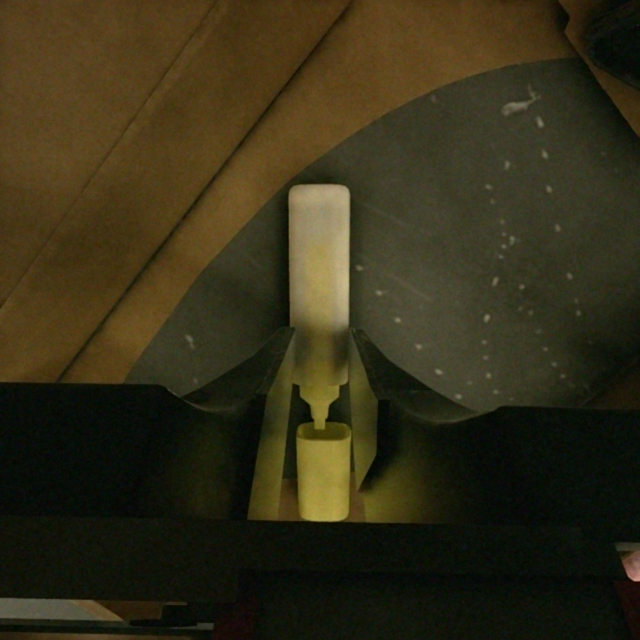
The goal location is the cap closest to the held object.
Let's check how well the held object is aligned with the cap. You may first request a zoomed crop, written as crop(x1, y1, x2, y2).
crop(260, 370, 360, 470)
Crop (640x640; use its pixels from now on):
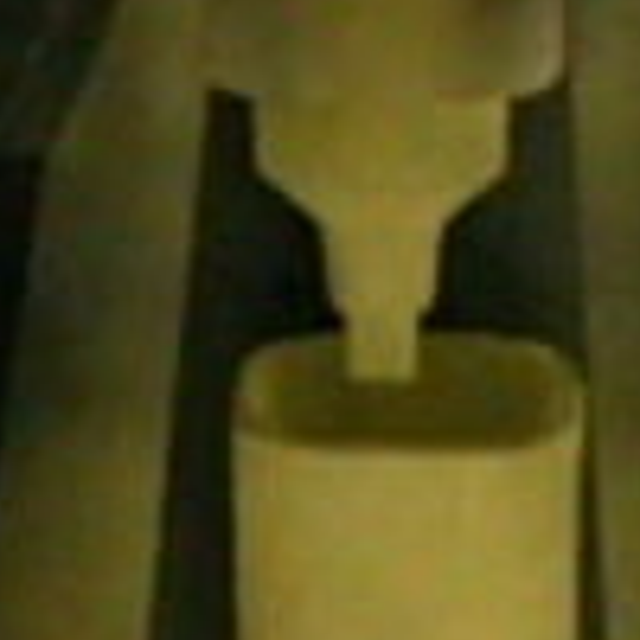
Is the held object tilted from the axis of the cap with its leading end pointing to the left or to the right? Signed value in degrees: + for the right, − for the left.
0
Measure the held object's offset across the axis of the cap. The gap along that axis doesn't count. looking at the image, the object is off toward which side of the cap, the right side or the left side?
the left side
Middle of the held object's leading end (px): (381, 374)
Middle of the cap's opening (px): (406, 390)
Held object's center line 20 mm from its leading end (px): (380, 98)
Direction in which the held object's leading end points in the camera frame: [0.00, 0.98, 0.22]
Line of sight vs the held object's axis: 61 deg
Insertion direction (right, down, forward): [0.01, 0.97, 0.25]
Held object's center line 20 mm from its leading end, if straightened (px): (379, 102)
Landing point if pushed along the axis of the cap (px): (381, 403)
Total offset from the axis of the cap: 0.2 cm
